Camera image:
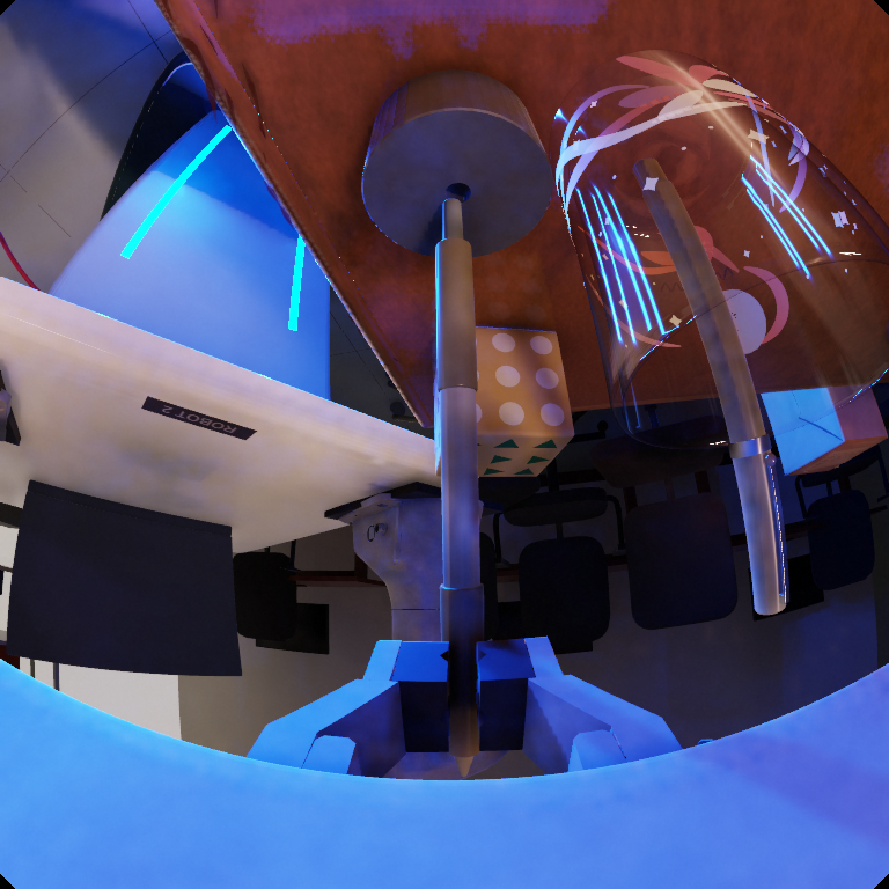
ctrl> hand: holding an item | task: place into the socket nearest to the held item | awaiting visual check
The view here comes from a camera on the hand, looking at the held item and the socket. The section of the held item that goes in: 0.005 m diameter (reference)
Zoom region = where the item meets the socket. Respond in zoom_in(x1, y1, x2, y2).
zoom_in(360, 170, 530, 340)
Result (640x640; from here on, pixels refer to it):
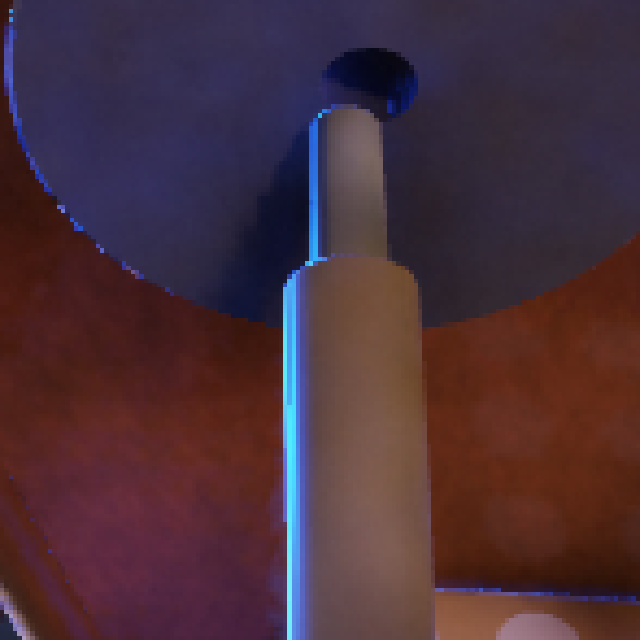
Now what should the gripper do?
Tilt the item's tail end 15° nearer to the camera, pivoting on its leading end. Shift the item 2 mm to the right and 3 mm nearer to the camera. Then push it straight in.
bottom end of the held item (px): (345, 123)
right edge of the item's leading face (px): (380, 122)
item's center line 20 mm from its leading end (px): (353, 361)
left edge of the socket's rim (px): (320, 89)
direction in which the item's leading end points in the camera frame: [-0.02, -0.99, 0.12]
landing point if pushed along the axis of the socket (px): (345, 116)
